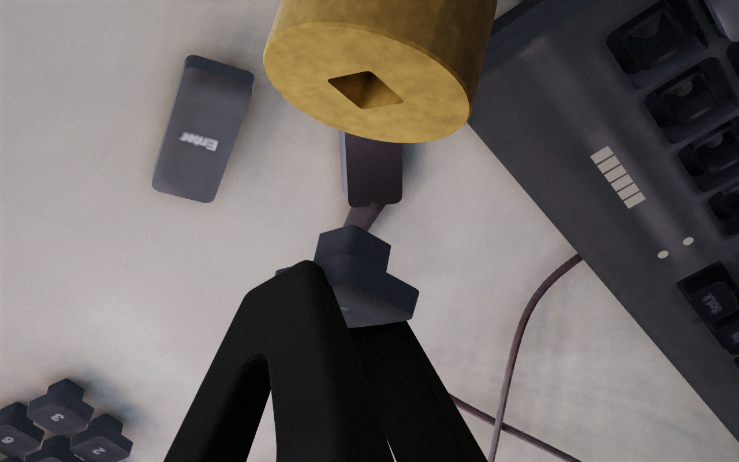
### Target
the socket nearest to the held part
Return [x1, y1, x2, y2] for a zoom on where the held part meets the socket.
[200, 0, 590, 390]
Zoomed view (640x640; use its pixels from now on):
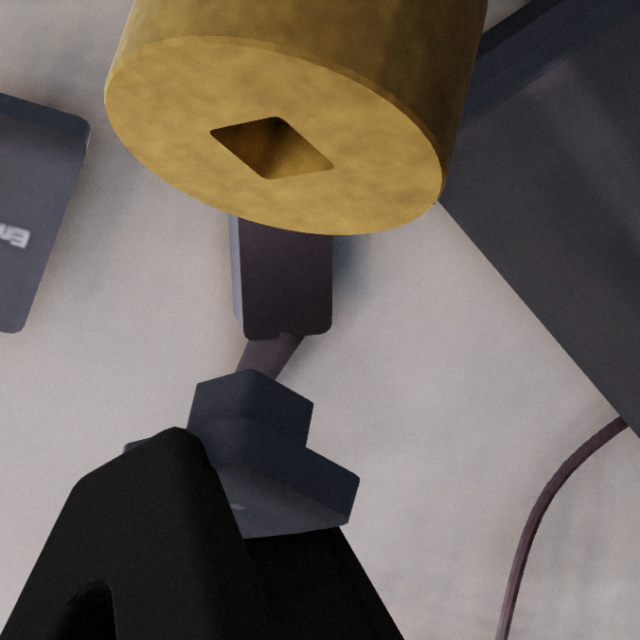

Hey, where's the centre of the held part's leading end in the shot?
[254, 394]

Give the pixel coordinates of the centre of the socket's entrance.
[272, 149]

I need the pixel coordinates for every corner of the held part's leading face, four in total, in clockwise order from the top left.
[192, 384], [252, 367], [317, 404], [257, 419]

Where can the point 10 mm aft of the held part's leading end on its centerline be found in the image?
[234, 491]

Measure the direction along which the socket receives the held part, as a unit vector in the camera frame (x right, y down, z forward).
[0.25, -0.91, 0.33]

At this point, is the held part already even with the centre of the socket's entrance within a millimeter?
no

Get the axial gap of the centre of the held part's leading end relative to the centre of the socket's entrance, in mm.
24.0 mm

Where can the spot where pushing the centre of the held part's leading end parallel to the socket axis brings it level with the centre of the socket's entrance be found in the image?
[315, 177]

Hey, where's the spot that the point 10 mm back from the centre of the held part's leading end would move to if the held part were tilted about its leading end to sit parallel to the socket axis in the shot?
[227, 493]

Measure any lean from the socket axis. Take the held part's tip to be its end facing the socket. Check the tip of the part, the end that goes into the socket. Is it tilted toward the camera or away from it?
Away from it

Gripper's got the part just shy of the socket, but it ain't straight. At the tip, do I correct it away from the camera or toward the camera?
Toward

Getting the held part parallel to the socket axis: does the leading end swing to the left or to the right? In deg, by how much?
right, 3°

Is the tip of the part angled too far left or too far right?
Too far left

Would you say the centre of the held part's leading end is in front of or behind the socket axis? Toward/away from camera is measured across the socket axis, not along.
behind

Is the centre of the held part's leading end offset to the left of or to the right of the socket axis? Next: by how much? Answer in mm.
right, 4.9 mm

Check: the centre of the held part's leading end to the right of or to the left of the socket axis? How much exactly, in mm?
right, 4.9 mm

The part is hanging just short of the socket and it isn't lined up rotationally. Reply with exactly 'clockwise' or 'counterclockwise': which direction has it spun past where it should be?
counterclockwise

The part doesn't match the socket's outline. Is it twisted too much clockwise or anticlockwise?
anticlockwise

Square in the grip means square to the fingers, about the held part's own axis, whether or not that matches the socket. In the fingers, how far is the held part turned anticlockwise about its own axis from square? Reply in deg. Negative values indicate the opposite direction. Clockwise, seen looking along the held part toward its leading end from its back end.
2
